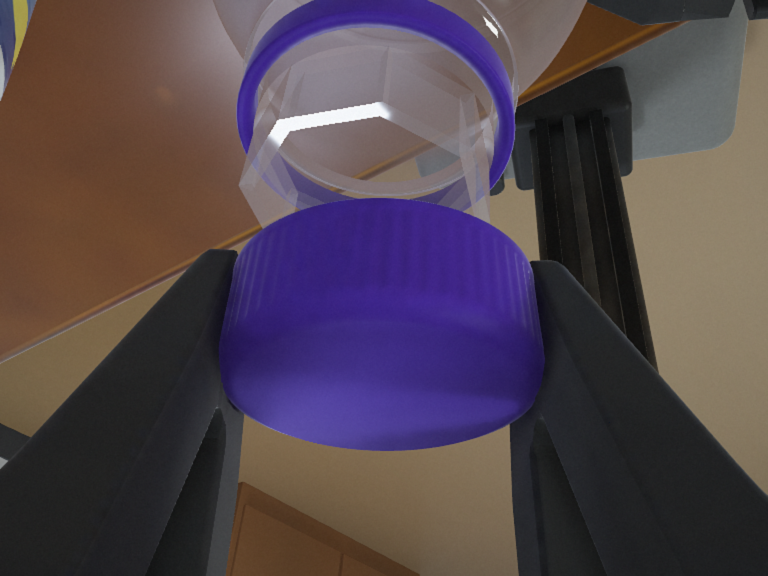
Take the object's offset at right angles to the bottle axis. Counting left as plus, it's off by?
-2.6 mm
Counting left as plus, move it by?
2.6 mm
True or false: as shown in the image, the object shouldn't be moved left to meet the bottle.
False
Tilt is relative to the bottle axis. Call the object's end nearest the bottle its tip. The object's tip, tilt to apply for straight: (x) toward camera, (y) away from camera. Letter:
y
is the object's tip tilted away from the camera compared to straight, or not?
no
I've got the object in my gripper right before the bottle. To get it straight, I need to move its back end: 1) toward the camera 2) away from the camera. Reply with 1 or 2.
1
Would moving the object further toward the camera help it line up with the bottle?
Yes
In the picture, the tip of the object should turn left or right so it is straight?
right
